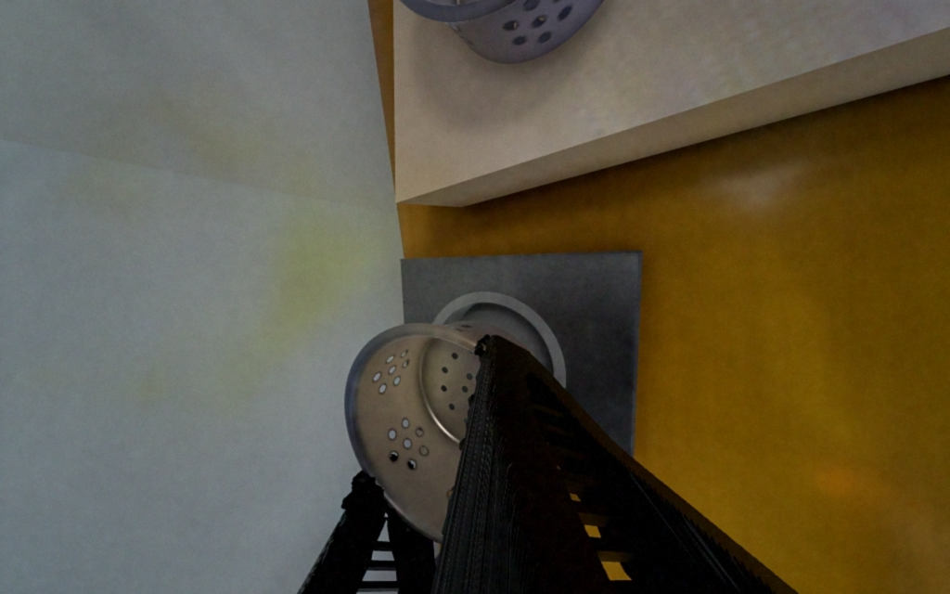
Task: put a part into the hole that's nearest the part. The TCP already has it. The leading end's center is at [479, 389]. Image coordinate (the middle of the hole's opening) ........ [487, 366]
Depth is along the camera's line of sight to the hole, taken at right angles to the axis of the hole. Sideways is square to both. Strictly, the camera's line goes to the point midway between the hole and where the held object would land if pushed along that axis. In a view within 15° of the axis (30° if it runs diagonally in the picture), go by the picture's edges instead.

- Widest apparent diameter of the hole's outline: 134 px
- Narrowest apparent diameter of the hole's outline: 112 px
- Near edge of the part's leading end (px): [529, 346]
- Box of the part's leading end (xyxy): [420, 319, 551, 455]
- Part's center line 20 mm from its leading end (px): [456, 414]
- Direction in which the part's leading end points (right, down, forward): [0.41, -0.17, 0.90]
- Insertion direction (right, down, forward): [0.45, -0.12, 0.89]
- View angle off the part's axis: 36°
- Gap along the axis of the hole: 28.5 mm
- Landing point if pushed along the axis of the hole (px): [503, 366]
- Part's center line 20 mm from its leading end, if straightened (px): [454, 411]
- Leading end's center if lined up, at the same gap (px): [460, 389]
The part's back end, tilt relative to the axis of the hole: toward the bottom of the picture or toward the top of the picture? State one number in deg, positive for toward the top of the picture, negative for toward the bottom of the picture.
-3
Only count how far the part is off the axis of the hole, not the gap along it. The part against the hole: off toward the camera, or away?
toward the camera
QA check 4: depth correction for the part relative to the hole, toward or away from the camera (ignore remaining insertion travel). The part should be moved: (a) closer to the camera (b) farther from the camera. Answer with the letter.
b
